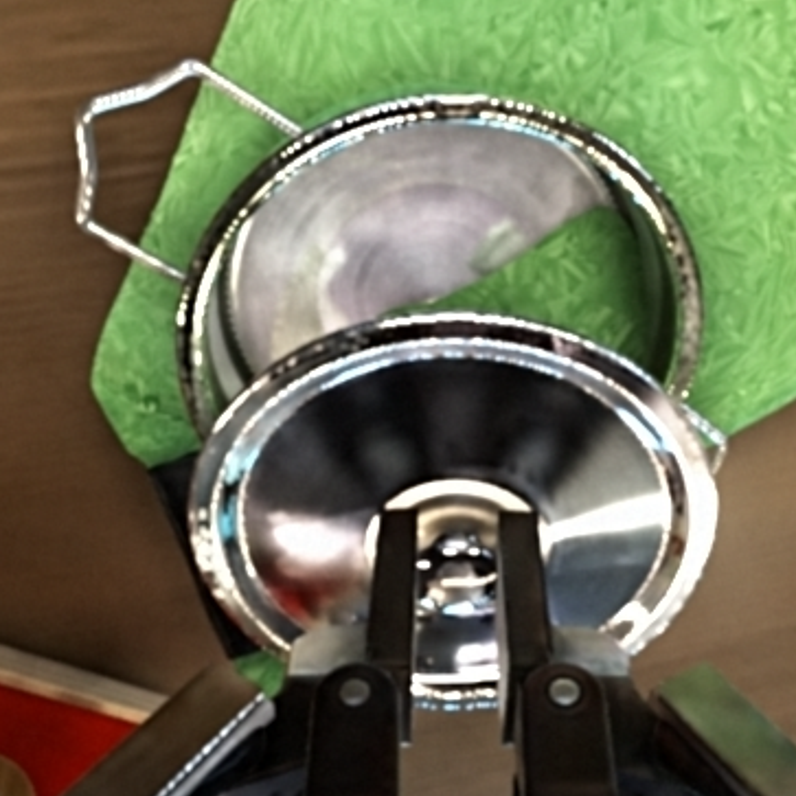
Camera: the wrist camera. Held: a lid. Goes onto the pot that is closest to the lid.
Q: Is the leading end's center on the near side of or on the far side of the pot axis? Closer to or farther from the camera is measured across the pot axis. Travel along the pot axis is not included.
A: Far side
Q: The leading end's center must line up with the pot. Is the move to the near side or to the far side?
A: Near side
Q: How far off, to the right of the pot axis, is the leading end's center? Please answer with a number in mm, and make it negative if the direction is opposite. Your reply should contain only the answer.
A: -6
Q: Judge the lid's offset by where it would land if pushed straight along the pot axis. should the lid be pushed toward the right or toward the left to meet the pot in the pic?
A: toward the right
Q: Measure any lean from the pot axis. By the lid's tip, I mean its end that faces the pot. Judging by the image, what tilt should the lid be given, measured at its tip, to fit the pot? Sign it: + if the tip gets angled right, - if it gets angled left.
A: -8°
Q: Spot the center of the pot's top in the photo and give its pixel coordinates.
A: (452, 365)
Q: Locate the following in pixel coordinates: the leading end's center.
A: (456, 534)
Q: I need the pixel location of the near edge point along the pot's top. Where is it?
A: (393, 97)
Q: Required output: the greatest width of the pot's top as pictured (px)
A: 537 px
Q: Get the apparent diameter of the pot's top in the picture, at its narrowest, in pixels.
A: 464 px
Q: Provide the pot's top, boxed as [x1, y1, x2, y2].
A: [172, 94, 707, 561]
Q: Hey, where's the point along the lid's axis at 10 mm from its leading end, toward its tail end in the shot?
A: (456, 571)
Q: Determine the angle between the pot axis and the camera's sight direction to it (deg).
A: 31°
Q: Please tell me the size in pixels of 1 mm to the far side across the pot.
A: 4.6
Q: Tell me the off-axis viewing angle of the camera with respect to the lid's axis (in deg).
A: 43°
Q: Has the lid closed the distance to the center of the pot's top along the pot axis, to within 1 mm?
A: No
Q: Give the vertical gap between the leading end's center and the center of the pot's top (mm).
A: 13 mm
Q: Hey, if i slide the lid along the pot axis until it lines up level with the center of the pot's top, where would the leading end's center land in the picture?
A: (447, 493)
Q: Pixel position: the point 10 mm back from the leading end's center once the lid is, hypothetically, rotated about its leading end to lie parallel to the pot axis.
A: (463, 569)
